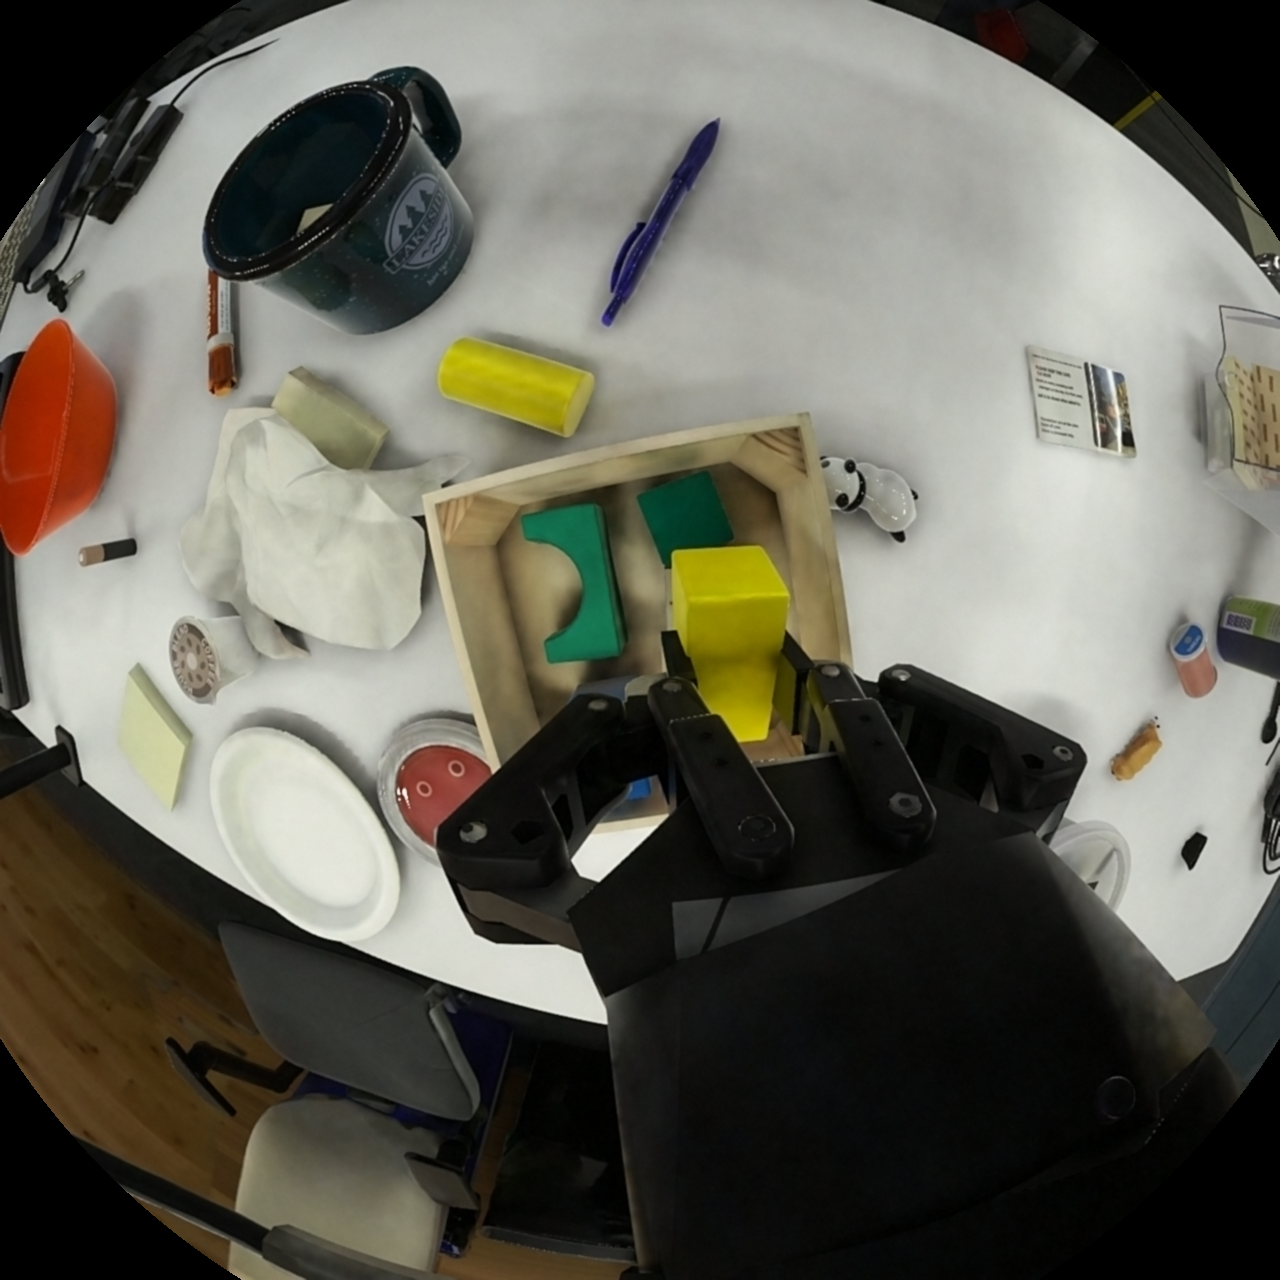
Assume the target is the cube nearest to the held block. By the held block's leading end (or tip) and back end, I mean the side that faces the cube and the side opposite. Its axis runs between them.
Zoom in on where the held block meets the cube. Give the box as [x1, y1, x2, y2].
[620, 490, 840, 710]
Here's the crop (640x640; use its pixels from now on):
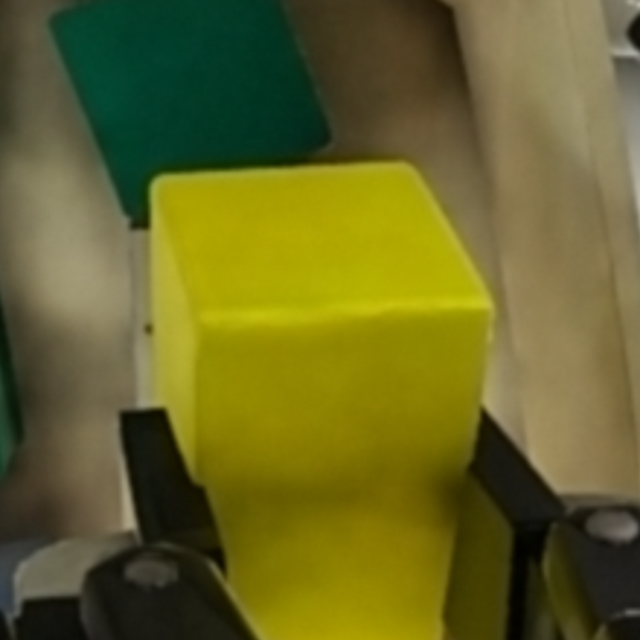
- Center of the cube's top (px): (251, 341)
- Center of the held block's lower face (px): (275, 389)
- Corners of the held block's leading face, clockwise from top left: (149, 174), (414, 159), (374, 562), (155, 581)
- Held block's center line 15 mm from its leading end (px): (298, 469)
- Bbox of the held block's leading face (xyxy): [149, 159, 414, 581]
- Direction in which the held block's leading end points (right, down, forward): [-0.06, -0.62, 0.78]

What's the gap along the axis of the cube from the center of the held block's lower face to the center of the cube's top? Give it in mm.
Unclear from nearly end-on: roughly 6 to 26 mm. A look from the side would help.
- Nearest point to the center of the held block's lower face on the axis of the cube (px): (261, 359)
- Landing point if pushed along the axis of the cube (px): (264, 368)

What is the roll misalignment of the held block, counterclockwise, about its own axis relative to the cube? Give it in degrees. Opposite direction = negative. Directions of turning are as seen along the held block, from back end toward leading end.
0

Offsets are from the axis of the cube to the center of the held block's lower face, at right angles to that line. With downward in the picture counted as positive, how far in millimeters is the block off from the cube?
+3 mm

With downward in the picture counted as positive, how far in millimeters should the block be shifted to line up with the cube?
-3 mm

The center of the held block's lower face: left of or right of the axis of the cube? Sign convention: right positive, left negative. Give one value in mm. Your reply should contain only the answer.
+2

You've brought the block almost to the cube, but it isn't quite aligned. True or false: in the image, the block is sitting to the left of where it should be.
False

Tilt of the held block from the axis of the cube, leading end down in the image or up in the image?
Up

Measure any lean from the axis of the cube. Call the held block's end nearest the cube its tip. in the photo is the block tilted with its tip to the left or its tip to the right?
left
